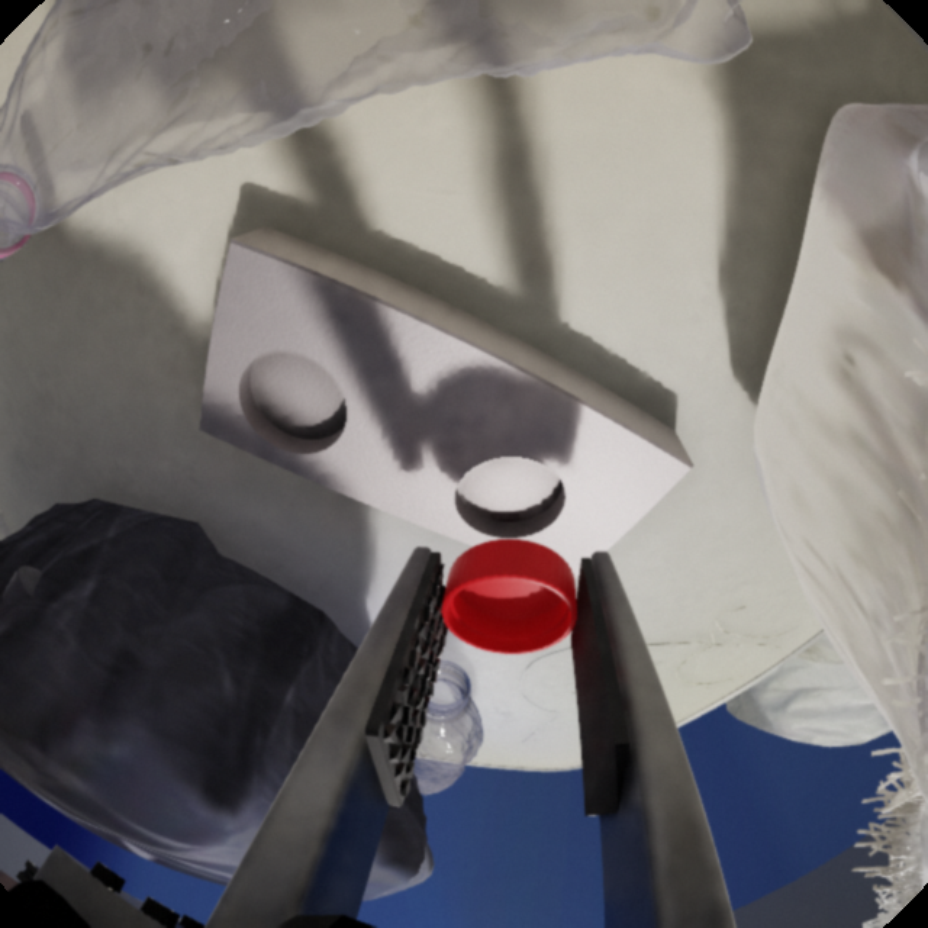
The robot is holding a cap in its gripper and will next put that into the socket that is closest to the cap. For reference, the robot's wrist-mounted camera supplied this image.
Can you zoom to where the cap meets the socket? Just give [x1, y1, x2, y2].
[400, 410, 660, 670]
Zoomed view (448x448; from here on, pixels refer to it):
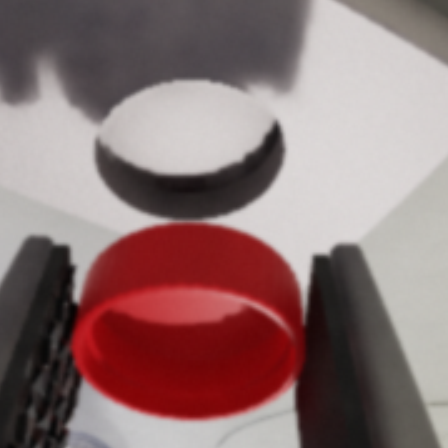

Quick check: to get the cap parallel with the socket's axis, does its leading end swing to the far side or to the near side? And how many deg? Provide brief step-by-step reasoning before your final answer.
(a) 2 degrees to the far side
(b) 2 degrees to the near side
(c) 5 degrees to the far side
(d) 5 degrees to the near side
Leading end at (192, 295)
10 mm back along its center line: (188, 352)
If it were straight, that would be at (192, 356)
The difference has a component of 3.3 px to the near side
At about 3.96 px/mm, that's 3.3 / 3.96 = 0.8 mm
Its rear end leans asin(0.8 / 10) = 5° that way, so its leading end points to the far side
Answer: d

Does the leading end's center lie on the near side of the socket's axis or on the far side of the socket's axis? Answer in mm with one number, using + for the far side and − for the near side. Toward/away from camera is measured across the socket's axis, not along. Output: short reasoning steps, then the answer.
Leading end at (192, 295), socket at (189, 156)
Gap along the axis ≈ 26.4 mm
Pushed straight in, it lands at (189, 165)
Its miss has a component of 9.2 px to the far side
Scale that way ≈ 4.45 px/mm
Offset = 9.2 / 4.45 = 2.1 mm
Answer: 2.1

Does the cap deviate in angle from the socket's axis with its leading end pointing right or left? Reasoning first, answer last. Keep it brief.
Leading end at (192, 295)
10 mm back along its center line: (188, 352)
If it were straight, that would be at (192, 356)
The difference has a component of 4.4 px left
At about 7.67 px/mm, that's 4.4 / 7.67 = 0.6 mm
Its rear end leans asin(0.6 / 10) = 3° that way, so its leading end points right
Answer: right
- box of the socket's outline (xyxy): [93, 80, 284, 220]
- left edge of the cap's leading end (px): (84, 292)
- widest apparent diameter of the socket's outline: 191 px
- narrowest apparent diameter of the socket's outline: 140 px
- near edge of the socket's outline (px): (187, 79)
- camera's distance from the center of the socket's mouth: 12.1 cm
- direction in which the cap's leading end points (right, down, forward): [0.13, -0.55, 0.83]
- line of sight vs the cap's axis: 49 degrees
